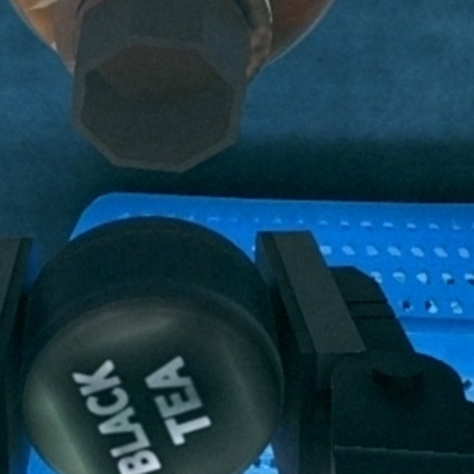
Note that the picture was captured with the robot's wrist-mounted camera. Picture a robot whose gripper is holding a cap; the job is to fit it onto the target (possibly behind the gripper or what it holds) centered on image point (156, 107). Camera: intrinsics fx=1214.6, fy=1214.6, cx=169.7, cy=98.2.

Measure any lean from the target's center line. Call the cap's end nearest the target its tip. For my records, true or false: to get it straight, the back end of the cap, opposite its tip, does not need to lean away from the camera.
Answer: False

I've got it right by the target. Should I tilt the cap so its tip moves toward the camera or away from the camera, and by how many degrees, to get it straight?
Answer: Tip toward the camera, 15.5°

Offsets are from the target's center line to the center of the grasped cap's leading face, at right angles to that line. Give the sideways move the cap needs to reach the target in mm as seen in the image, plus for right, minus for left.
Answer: -0.9 mm

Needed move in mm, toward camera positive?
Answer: 9.4 mm

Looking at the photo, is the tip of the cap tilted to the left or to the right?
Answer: To the left.

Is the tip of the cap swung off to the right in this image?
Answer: No.

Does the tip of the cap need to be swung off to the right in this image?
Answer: Yes.
